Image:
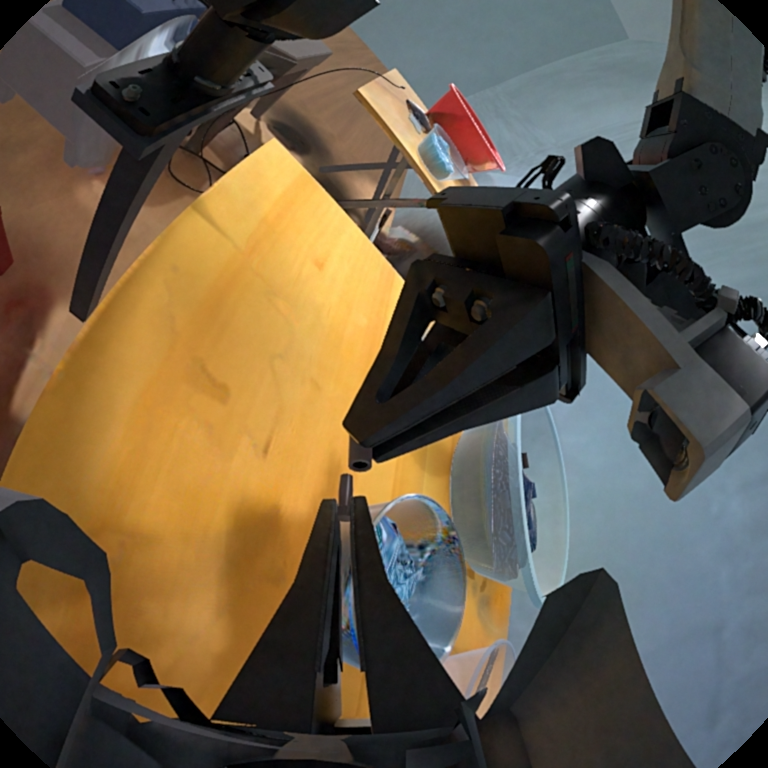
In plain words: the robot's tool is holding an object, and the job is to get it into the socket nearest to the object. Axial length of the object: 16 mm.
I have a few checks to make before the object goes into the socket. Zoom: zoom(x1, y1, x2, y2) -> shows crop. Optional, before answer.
zoom(300, 450, 400, 550)
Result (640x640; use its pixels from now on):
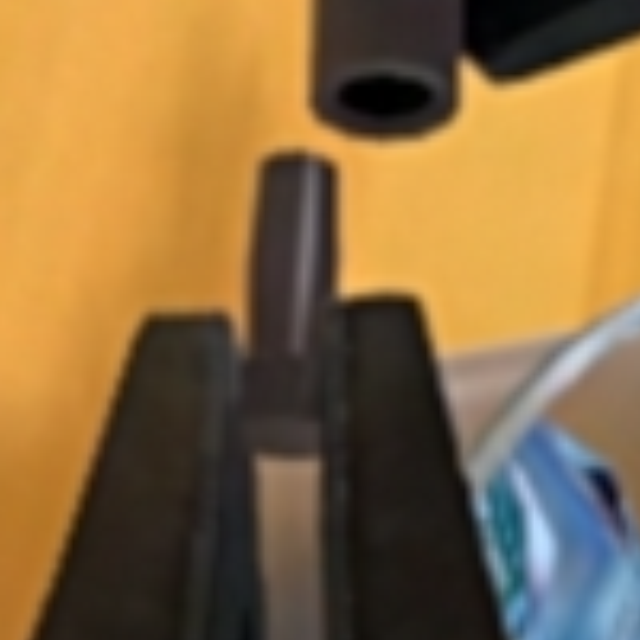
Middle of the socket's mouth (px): [385, 103]
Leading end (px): [298, 168]
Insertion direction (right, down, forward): [-0.02, -0.69, 0.72]
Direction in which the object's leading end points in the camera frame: [-0.01, -0.74, 0.67]

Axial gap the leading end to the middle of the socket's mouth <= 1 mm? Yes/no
No
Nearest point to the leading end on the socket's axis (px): [383, 152]
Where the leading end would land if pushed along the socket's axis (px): [301, 119]

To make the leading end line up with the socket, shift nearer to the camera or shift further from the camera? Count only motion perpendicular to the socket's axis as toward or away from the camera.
Nearer

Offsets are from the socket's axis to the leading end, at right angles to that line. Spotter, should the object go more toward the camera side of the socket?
Yes

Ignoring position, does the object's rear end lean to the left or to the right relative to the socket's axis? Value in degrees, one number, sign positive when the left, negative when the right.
0

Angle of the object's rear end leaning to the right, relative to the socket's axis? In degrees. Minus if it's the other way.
0

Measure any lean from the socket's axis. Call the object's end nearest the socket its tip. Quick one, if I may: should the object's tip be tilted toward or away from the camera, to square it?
Away

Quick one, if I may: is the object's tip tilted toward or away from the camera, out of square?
Toward
